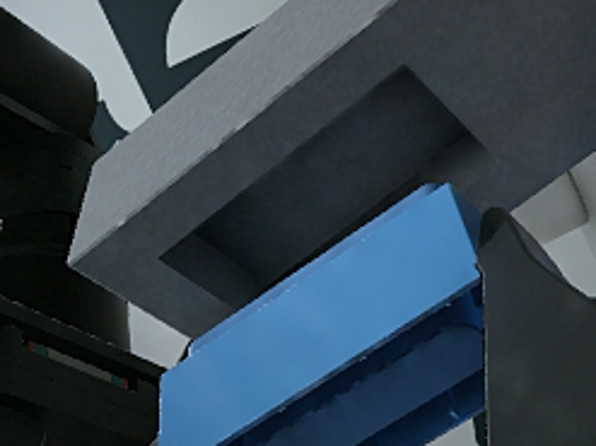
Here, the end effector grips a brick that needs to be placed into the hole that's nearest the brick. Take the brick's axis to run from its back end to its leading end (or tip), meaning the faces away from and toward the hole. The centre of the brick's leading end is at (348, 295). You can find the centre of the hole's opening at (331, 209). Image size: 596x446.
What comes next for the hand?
Tilt the brick's back end 6 degrees toward the camera, pivoting on its leading end. Move the brick 4.0 mm toward the camera. Then guide it straight in.
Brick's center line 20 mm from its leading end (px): (367, 392)
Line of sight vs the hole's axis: 40 degrees
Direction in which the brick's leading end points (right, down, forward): [-0.22, -0.57, 0.79]
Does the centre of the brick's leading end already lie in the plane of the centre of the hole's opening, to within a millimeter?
No
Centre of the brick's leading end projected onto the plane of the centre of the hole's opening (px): (335, 224)
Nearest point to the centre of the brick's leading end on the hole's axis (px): (343, 280)
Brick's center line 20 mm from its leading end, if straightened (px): (363, 385)
